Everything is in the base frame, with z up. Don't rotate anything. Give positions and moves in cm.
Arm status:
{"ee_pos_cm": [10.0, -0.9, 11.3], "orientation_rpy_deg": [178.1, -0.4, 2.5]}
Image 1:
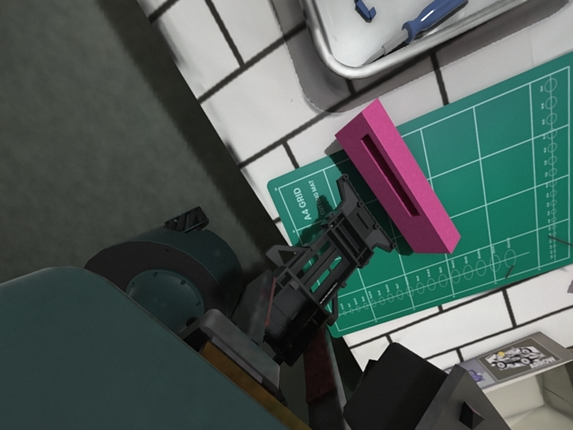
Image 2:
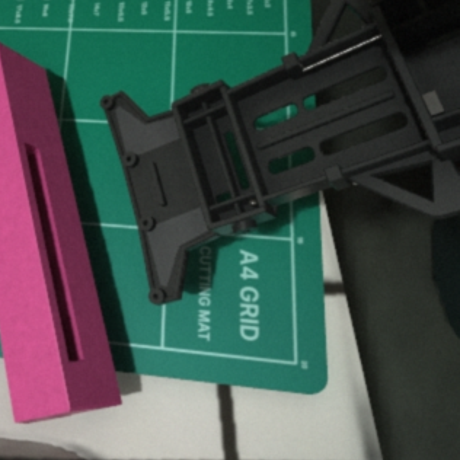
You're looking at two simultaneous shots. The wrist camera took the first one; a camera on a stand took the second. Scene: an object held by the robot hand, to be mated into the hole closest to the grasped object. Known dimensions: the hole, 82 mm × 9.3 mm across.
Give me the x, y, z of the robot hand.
[10.0, -0.9, 11.3]

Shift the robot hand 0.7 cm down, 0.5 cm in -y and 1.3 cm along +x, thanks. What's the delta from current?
[1.3, -0.5, -0.7]
